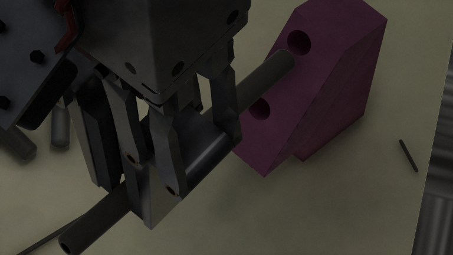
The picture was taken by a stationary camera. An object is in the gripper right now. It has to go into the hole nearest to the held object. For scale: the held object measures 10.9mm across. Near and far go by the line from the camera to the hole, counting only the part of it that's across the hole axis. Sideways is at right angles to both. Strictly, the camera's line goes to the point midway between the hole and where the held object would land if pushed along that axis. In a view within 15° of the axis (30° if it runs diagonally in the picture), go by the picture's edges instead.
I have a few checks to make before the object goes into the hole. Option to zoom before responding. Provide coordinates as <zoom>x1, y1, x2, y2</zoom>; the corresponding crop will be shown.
<zoom>240, 10, 350, 120</zoom>
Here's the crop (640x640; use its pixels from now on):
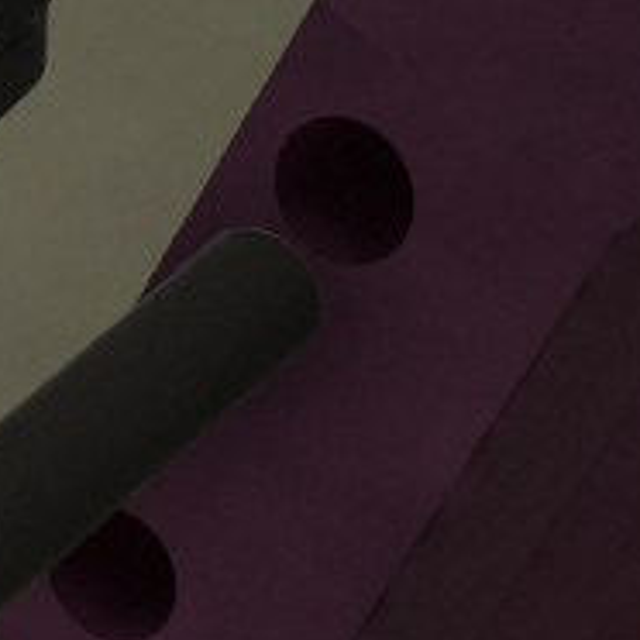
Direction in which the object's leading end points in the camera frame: [0.65, -0.57, 0.50]
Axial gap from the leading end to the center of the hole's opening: 15.1 mm
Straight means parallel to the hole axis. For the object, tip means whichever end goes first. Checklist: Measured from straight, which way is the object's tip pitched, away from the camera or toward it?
The tip is pitched 20° toward the camera.
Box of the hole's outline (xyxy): [274, 115, 414, 266]
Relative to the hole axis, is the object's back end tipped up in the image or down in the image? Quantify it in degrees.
Down, 5°
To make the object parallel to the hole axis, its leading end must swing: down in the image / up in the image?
Down
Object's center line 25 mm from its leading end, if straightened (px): (120, 385)
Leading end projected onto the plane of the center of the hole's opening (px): (367, 216)
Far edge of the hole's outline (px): (289, 228)
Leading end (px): (277, 277)
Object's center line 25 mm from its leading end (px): (71, 454)
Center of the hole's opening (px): (343, 191)
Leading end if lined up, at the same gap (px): (253, 252)
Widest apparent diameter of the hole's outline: 158 px
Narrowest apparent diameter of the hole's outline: 132 px
